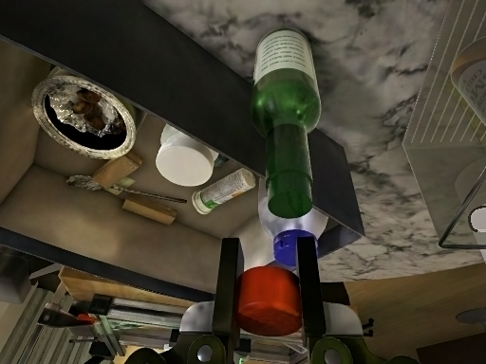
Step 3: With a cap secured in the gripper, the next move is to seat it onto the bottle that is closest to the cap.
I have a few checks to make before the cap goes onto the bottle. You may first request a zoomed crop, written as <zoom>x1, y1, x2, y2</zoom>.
<zoom>200, 114, 450, 364</zoom>
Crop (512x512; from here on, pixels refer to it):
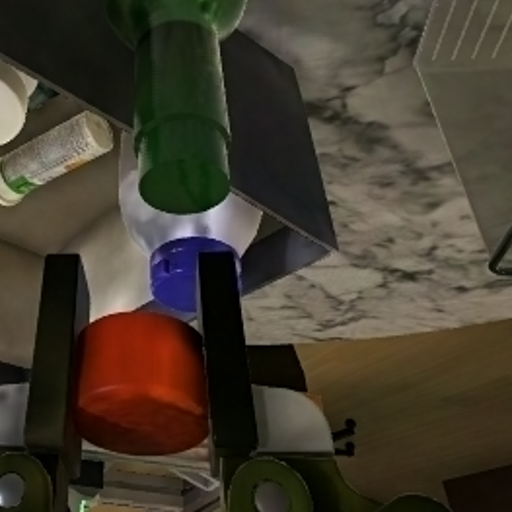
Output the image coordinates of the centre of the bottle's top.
[183, 188]
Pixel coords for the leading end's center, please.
[140, 349]
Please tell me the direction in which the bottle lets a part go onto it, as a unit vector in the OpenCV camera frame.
[0.07, -0.74, 0.67]
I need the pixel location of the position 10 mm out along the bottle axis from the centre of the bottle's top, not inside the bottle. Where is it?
[185, 221]
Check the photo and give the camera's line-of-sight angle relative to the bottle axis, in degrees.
52
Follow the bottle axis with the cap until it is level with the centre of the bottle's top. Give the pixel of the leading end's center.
[142, 175]
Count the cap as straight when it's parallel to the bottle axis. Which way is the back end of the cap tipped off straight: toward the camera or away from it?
The back end is tipped toward the camera.
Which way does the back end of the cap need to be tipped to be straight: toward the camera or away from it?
The back end needs to be tipped away from the camera.
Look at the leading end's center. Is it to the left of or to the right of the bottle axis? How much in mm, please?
10.0 mm left
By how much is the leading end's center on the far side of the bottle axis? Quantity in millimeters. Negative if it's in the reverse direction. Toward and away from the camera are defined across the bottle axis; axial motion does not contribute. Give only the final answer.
-5.5
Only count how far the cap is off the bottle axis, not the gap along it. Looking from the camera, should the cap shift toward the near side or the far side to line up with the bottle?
Far side
